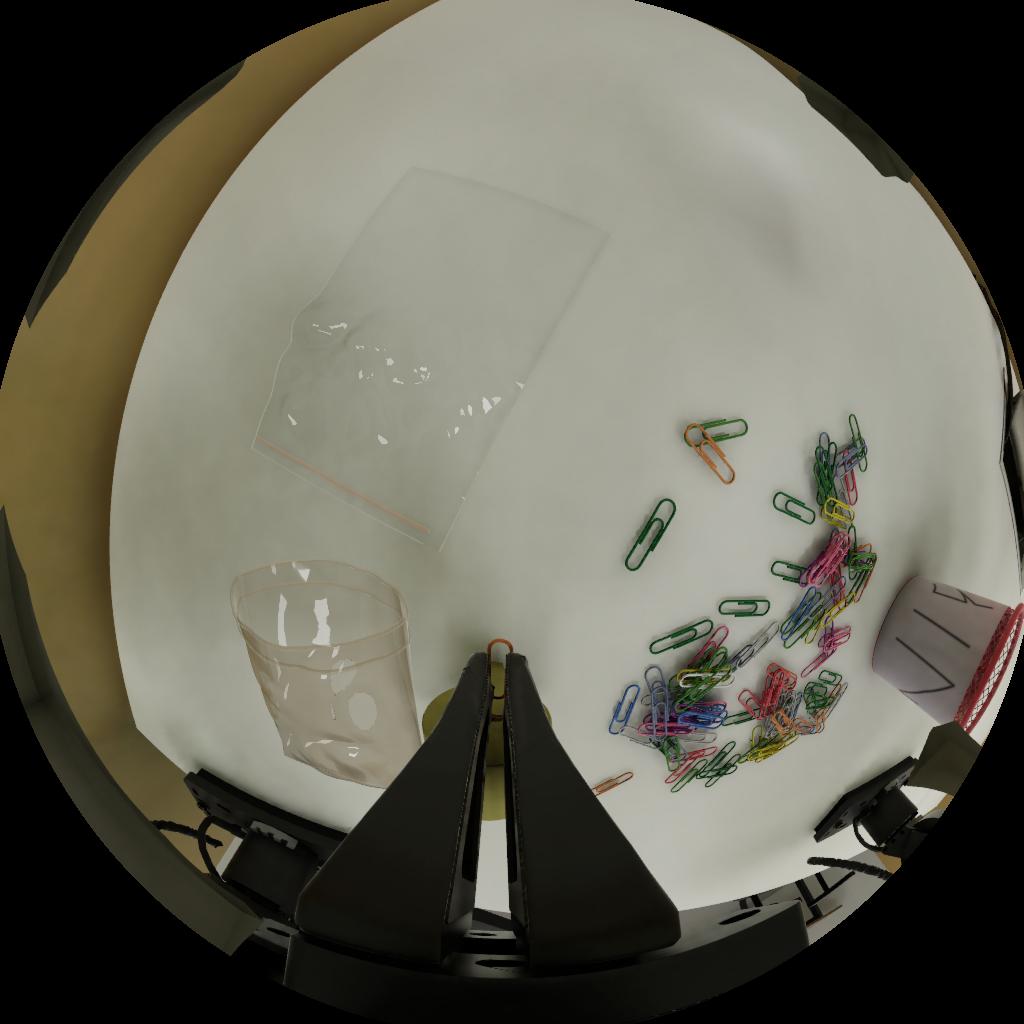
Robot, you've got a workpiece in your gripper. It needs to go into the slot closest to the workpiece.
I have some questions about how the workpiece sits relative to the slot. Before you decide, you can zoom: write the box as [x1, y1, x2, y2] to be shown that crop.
[420, 620, 560, 760]
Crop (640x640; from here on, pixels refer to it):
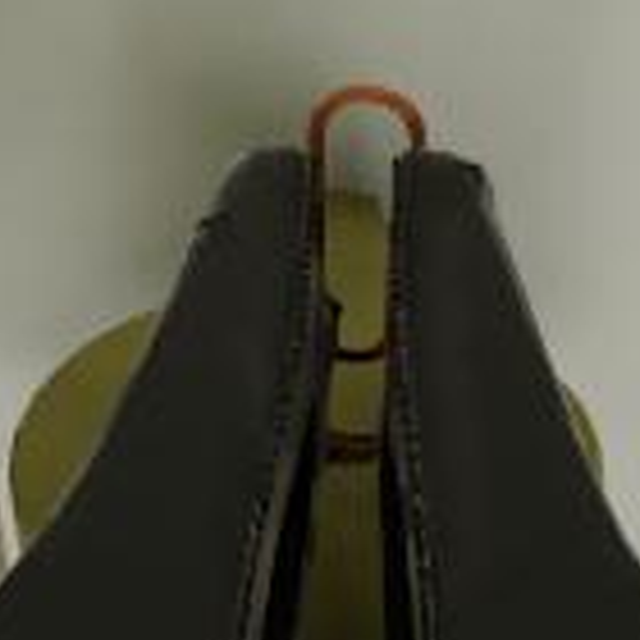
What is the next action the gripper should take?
Tilt the workpiece's rear end 6° away from the viewer, pivoting on its leading end. Roll it 2° anticlockwise, as seen from its rear end. Shift the workpiece 0.0031 m to the left and 0.0050 m away from the viewer. Then guide it straight in.
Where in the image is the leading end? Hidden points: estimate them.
[351, 443]
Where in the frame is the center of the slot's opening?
[306, 450]
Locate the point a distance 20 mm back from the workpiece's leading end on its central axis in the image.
[355, 231]
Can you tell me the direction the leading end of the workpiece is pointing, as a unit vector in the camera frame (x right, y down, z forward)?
[-0.04, 0.96, 0.28]
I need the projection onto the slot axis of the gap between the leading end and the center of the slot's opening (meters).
0.0053
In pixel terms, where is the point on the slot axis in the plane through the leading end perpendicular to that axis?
[306, 397]
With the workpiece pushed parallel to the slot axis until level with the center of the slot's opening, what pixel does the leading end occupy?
[351, 497]
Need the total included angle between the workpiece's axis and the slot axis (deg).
6
